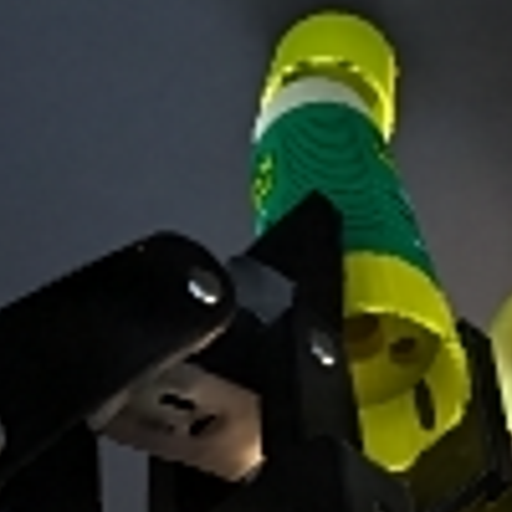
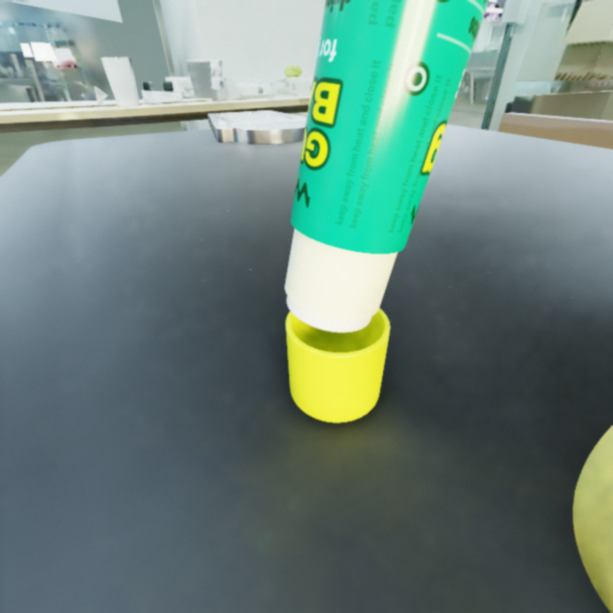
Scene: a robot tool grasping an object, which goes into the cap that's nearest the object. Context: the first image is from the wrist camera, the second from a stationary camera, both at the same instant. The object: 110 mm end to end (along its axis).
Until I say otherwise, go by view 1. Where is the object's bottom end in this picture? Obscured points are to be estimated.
(312, 127)
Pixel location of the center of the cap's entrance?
(325, 117)
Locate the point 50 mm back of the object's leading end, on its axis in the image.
(333, 219)
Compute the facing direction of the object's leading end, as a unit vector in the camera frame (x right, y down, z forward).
[-0.07, -0.37, 0.93]
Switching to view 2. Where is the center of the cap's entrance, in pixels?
(337, 321)
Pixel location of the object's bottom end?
(328, 308)
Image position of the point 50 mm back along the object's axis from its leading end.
(376, 114)
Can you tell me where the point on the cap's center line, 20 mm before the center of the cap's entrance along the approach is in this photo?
(340, 260)
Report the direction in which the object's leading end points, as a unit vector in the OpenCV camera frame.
[-0.18, 0.85, 0.50]
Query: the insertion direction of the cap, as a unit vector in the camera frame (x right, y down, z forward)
[0.01, 0.82, 0.57]
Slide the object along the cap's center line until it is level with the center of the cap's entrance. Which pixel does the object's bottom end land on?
(328, 321)
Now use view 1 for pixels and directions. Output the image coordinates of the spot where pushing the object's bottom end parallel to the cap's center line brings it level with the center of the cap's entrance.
(314, 119)
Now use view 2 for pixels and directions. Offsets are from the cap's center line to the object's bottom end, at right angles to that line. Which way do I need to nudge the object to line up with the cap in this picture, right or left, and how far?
Right, 2.7 mm
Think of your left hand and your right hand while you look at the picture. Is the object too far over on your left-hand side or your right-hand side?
It's too far over on the left-hand side.
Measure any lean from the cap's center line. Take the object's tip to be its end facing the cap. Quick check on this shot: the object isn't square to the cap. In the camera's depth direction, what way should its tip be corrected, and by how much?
Away from the camera, 5°
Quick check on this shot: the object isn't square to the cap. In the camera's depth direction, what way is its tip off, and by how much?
Toward the camera, 5°
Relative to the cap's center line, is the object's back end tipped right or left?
Right
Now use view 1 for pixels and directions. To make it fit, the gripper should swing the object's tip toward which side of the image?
Right
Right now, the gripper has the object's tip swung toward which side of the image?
Left
